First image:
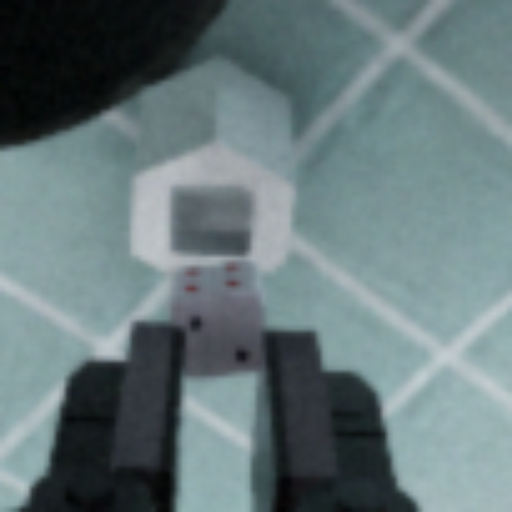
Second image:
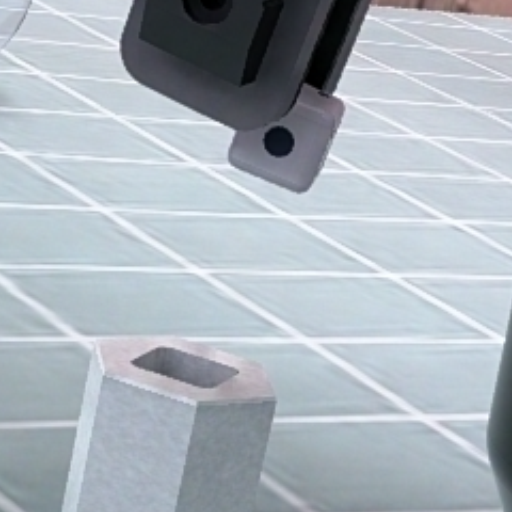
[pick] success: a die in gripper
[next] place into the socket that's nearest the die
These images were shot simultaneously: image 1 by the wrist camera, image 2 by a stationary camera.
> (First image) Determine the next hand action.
Swing the die's rear end 9° to the far side, pivoting on its leading end. Turn it 12° clockwise, as seen from its rear end. Shift the die 1.3 mm left and 6.3 mm to the far side. Then slide it straight in.
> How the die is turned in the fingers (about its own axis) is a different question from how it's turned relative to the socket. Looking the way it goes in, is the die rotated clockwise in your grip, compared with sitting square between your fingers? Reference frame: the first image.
No
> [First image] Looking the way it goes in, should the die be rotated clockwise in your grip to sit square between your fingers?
Yes
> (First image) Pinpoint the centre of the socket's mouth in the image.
(211, 221)
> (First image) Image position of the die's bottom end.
(219, 298)
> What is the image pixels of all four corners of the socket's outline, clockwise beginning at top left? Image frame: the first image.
(171, 182), (256, 187), (250, 258), (167, 253)
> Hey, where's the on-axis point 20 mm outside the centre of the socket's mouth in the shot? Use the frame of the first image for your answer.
(208, 300)
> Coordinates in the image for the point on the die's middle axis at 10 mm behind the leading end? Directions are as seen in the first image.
(219, 334)
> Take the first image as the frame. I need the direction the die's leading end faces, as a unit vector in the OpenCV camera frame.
[0.07, -0.51, 0.86]
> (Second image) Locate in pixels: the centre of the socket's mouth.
(185, 367)
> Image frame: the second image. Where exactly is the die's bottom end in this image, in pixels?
(270, 173)
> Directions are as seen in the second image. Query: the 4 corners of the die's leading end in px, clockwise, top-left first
(237, 146), (318, 180), (304, 200), (221, 165)
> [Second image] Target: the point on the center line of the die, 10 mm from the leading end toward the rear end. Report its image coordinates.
(298, 100)
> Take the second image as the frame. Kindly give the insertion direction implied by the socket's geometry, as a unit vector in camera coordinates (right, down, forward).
[-0.20, 0.92, 0.35]
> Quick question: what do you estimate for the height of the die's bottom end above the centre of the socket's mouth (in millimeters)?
28.6 mm
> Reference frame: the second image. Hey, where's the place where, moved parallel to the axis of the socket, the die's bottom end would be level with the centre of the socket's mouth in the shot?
(225, 382)
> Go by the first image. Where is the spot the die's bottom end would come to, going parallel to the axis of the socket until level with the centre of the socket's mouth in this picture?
(221, 183)
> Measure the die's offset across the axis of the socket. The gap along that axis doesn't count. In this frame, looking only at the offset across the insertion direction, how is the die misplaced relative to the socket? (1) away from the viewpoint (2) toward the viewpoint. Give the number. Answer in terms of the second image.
2
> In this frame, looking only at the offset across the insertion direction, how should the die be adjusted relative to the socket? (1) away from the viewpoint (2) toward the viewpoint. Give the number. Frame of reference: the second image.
1
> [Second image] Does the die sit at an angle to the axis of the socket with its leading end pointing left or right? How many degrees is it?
left, 9°
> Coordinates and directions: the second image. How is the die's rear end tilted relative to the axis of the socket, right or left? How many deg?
right, 9°
